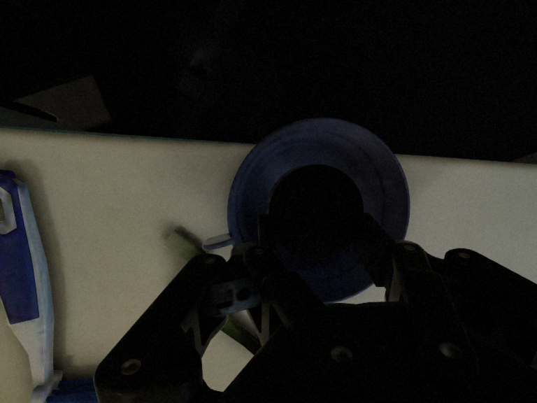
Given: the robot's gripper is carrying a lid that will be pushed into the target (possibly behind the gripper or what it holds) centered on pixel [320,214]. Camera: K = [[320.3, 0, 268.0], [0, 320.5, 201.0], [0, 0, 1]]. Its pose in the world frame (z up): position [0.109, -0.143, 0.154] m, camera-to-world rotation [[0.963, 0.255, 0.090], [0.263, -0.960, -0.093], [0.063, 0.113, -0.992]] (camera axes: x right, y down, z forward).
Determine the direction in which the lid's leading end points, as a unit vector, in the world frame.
[-0.01, 0.01, -1.00]
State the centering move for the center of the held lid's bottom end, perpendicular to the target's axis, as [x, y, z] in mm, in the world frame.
[7.2, -1.9, 0.0]
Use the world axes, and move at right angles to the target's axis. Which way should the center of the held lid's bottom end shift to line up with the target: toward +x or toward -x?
+x
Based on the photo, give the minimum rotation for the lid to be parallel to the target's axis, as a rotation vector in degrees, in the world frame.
[0, -1, 0]
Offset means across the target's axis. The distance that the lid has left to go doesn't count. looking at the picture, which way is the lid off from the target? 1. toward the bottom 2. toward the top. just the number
2
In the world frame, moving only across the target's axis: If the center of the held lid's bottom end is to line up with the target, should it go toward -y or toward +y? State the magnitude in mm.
1.9 mm -y
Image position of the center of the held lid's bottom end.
[310, 208]
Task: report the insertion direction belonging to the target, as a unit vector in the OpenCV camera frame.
[-0.06, -0.11, 0.99]
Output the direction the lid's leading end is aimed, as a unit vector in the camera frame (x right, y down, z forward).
[-0.07, -0.12, 0.99]
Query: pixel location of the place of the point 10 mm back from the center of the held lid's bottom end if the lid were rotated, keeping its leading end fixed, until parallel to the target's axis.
[314, 211]
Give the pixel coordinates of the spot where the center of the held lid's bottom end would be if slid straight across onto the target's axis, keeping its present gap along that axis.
[322, 215]
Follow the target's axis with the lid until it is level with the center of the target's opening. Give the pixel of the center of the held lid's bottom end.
[309, 207]
